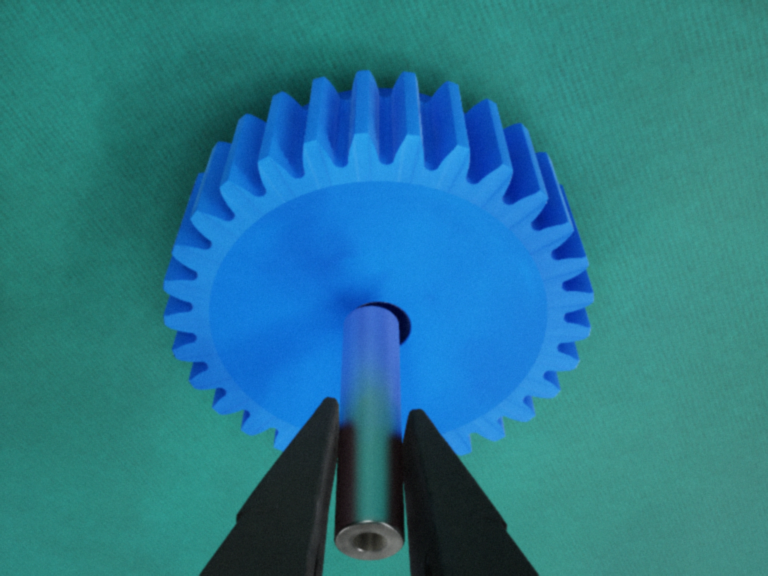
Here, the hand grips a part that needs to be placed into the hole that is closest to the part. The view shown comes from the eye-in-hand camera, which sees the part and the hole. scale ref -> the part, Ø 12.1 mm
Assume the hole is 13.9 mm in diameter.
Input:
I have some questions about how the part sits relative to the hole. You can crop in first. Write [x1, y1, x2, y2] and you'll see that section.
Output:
[210, 200, 530, 520]
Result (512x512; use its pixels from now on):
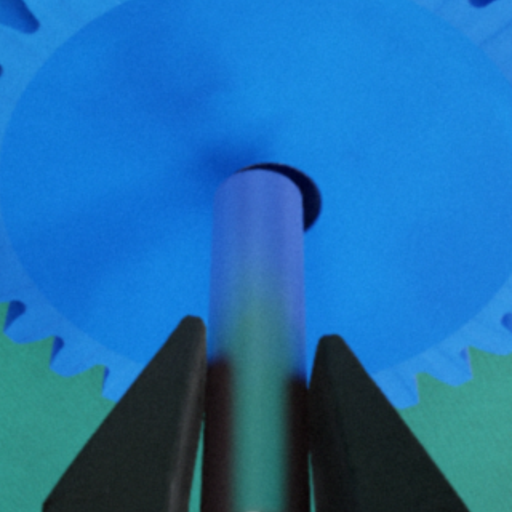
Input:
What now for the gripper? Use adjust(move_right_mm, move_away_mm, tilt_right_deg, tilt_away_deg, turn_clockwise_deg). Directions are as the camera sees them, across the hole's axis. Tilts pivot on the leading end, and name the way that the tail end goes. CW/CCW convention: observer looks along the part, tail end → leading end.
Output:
adjust(1.6, 6.4, 0, -4, 0)
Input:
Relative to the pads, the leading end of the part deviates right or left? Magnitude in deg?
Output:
0°
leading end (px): (257, 200)
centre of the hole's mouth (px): (269, 204)
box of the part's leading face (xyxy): [213, 167, 302, 231]
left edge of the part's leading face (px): (213, 200)
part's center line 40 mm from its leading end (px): (255, 444)
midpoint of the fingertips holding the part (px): (255, 407)
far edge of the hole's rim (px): (269, 241)
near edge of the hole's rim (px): (269, 165)
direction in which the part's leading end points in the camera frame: [-0.01, -0.66, 0.75]
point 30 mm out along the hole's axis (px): (269, 357)
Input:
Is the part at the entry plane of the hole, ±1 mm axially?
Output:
no
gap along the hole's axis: 6.8 mm
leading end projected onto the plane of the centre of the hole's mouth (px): (258, 168)
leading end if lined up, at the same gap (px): (269, 235)
